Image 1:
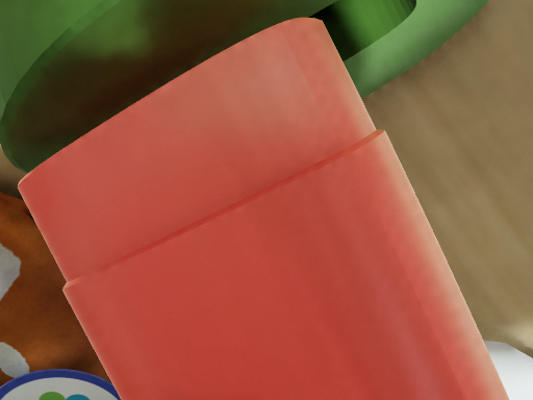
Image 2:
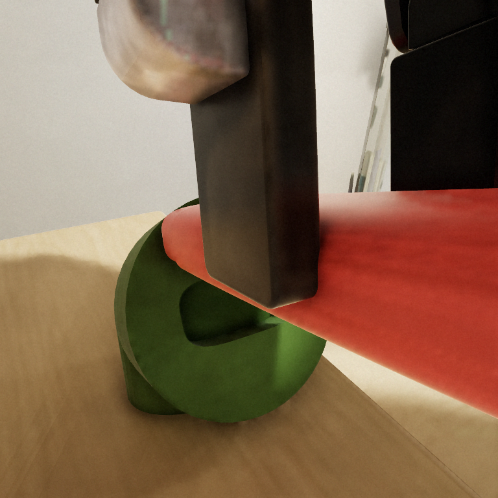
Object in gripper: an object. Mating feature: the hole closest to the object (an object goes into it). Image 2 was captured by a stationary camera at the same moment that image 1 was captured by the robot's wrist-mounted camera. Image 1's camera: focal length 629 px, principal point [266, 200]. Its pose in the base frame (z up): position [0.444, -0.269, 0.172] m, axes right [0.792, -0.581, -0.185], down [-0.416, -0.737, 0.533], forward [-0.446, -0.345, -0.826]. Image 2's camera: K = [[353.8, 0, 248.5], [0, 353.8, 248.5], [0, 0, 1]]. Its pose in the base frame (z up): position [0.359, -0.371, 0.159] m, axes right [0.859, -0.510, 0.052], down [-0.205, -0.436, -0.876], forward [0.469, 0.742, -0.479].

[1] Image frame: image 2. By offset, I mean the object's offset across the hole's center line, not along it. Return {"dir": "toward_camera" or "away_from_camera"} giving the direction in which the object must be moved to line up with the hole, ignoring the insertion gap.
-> {"dir": "away_from_camera"}
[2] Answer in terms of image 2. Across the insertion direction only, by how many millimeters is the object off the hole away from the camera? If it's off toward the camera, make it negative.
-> -6 mm
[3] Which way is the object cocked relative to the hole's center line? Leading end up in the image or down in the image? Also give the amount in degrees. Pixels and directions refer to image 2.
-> up, 13°
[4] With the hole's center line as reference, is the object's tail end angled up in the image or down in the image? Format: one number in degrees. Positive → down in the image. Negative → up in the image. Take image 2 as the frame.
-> 13
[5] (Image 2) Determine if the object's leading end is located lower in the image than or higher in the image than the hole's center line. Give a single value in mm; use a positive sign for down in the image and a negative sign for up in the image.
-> -25
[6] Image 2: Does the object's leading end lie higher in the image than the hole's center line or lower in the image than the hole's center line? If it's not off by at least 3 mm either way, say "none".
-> higher
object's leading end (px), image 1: [160, 105]
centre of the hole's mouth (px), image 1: [272, 76]
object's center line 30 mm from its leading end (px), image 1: [277, 337]
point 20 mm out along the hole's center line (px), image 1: [326, 198]
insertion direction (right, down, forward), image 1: [-0.39, -0.91, 0.16]
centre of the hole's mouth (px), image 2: [244, 302]
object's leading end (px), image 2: [223, 229]
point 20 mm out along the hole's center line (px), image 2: [274, 304]
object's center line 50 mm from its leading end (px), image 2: [321, 245]
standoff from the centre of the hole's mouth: 5 mm
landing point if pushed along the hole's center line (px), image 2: [217, 231]
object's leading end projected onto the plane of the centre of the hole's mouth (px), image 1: [144, 64]
